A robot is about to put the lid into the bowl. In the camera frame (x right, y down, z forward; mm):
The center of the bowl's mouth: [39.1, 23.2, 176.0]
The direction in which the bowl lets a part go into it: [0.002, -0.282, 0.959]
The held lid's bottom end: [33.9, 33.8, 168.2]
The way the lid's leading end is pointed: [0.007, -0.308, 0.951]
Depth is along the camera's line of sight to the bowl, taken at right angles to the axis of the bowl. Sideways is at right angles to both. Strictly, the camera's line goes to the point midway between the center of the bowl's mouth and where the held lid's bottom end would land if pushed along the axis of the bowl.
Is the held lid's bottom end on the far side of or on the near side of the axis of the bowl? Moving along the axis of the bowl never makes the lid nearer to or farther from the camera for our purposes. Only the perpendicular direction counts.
far side
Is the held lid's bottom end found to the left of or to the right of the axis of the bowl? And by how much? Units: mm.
left, 8.1 mm
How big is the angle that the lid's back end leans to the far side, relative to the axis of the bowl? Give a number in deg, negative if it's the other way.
1
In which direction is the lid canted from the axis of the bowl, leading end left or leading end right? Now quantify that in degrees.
right, 1°
